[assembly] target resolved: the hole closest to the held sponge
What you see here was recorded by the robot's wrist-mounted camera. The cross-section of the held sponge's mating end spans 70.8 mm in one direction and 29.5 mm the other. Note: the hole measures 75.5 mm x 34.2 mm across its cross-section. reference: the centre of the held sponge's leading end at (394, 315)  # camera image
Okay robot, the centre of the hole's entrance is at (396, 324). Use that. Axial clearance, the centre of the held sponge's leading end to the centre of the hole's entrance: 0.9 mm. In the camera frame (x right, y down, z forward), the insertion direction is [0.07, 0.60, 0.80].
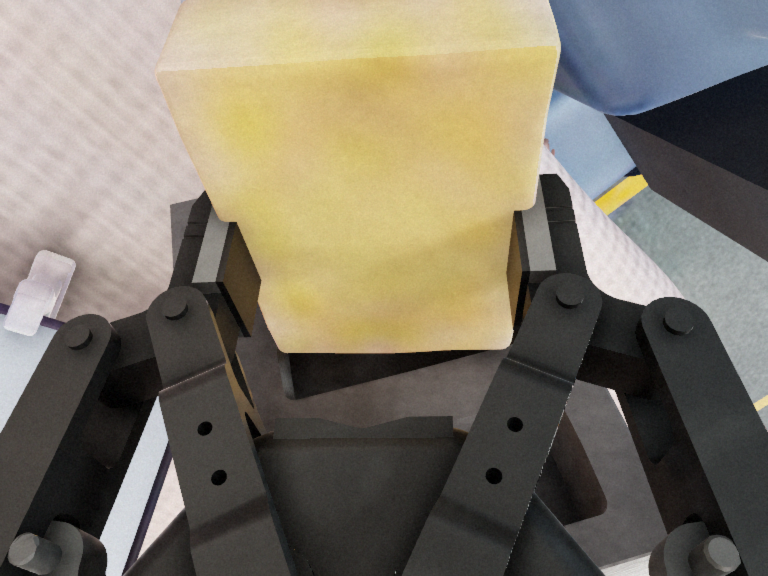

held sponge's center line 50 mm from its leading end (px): (379, 204)
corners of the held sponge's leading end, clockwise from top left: (290, 281), (502, 274), (511, 353), (279, 357)
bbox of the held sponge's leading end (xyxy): [279, 274, 511, 357]
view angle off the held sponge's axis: 34°
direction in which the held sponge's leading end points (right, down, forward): [0.09, 0.58, 0.81]
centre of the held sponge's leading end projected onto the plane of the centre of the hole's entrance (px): (394, 316)
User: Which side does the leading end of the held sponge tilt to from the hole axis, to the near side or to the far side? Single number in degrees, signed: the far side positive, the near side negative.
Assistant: 1
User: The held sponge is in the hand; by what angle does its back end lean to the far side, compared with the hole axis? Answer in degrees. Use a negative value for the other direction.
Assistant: -1
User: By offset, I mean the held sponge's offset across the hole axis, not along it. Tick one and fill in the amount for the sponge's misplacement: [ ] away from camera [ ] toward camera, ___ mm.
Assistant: Away from camera, 3 mm
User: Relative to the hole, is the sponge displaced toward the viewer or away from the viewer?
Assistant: Away from the viewer
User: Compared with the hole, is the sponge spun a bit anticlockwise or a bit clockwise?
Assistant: clockwise
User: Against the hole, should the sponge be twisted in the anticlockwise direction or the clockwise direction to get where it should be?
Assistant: anticlockwise
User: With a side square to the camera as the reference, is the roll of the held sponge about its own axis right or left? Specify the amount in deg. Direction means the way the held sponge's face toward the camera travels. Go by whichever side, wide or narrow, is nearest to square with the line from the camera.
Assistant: left, 7°
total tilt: 1°
